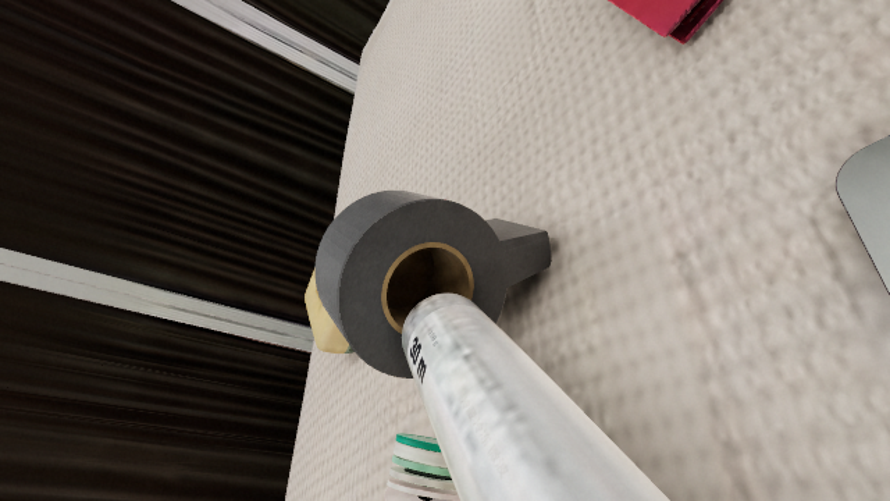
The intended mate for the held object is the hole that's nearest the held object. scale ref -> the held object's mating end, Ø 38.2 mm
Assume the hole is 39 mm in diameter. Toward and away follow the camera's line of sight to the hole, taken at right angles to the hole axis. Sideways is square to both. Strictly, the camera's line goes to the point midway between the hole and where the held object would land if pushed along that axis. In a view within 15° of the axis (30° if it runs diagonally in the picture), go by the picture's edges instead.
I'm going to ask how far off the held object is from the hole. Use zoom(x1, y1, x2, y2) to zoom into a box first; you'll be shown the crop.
zoom(260, 21, 740, 501)
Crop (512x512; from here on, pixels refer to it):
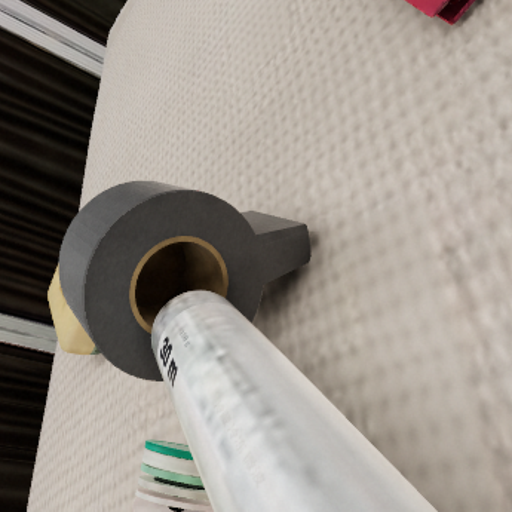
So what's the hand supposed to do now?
Tilt the held object's back end 8 degrees up in the image and 8 degrees away from the camera, pivoting on its leading end. Move the held object 10.8 mm up in the image and 14.6 mm towards the camera. Then guide it straight in.
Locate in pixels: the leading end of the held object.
[195, 332]
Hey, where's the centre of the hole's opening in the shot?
[180, 288]
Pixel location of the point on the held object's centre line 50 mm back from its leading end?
[234, 392]
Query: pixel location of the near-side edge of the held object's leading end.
[161, 306]
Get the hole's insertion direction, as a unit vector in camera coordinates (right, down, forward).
[-0.43, -0.19, 0.88]
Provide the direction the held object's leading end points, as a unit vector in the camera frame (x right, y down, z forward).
[-0.25, -0.21, 0.95]
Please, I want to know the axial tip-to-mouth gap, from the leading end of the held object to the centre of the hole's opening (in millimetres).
5.1 mm
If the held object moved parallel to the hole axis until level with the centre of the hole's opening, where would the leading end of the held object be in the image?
[190, 328]
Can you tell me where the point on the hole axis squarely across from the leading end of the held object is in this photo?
[186, 292]
